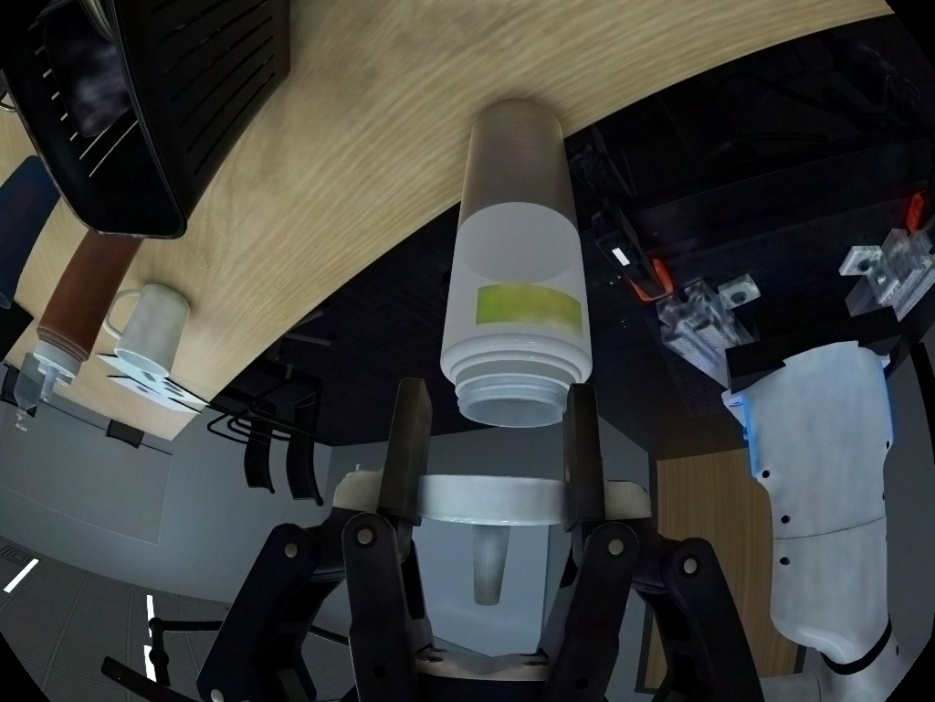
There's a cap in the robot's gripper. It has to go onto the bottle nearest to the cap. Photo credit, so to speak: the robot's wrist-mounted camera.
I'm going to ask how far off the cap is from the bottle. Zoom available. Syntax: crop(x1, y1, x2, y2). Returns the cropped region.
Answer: crop(270, 190, 700, 620)
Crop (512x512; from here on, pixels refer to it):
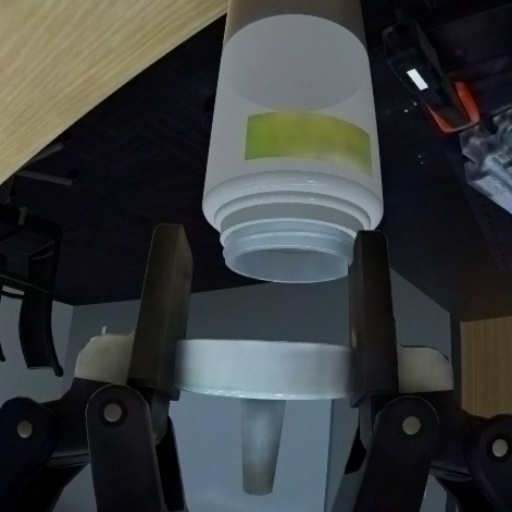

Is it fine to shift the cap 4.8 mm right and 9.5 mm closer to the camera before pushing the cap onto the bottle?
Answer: Not yet. That move goes the wrong way. Swing the cap's tail end 2° closer to the camera, pivoting on its leading end. Shift the cap 4.8 mm right and 9.5 mm farther from the camera. Then slide it straight on.
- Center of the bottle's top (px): (290, 267)
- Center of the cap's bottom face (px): (266, 347)
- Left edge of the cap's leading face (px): (178, 341)
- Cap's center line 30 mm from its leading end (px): (258, 477)
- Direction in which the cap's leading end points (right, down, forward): [0.06, -0.92, 0.40]
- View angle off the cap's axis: 86°
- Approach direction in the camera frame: [0.08, -0.90, 0.43]
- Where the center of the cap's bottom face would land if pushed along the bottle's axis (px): (271, 255)
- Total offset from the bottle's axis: 10.7 mm
